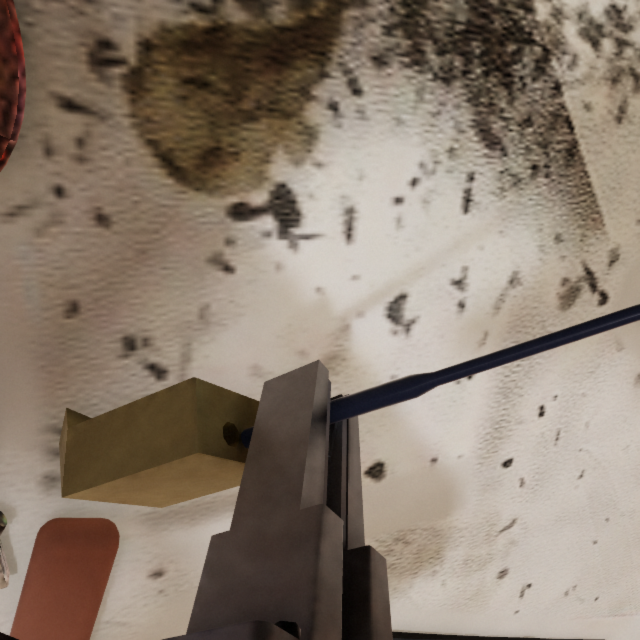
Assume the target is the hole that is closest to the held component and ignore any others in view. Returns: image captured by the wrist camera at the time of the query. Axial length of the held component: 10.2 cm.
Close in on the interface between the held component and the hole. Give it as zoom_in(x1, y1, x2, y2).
zoom_in(200, 380, 300, 480)
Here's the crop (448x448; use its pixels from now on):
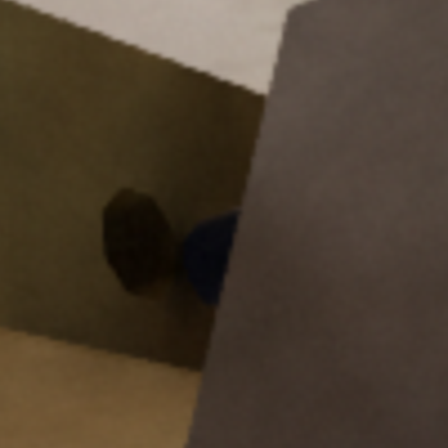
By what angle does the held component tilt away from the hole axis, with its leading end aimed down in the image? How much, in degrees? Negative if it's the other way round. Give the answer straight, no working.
0
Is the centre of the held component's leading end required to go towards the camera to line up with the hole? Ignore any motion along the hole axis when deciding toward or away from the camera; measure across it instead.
yes
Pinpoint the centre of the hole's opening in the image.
x=139, y=243
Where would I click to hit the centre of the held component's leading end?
x=212, y=265
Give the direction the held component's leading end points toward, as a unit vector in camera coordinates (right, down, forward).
[-0.84, 0.34, 0.42]
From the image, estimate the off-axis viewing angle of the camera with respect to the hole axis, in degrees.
53
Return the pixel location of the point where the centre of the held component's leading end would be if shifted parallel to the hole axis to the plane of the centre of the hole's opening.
x=202, y=268
